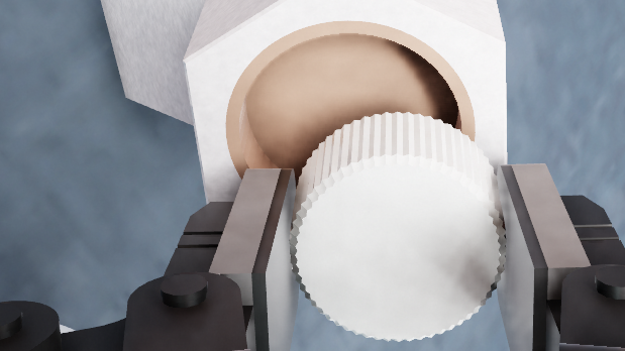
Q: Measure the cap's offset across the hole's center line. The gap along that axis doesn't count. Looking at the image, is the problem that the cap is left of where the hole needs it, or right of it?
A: It's right of it.

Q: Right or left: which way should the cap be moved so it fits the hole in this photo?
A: left

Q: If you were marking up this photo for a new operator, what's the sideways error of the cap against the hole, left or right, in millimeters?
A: Right, 7.4 mm

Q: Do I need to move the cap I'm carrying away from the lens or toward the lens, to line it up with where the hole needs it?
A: I need to move it toward the lens.

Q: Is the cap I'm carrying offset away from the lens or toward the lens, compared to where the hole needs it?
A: It's offset away from the lens.

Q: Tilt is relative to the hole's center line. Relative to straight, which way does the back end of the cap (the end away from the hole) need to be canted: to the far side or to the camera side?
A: Far side
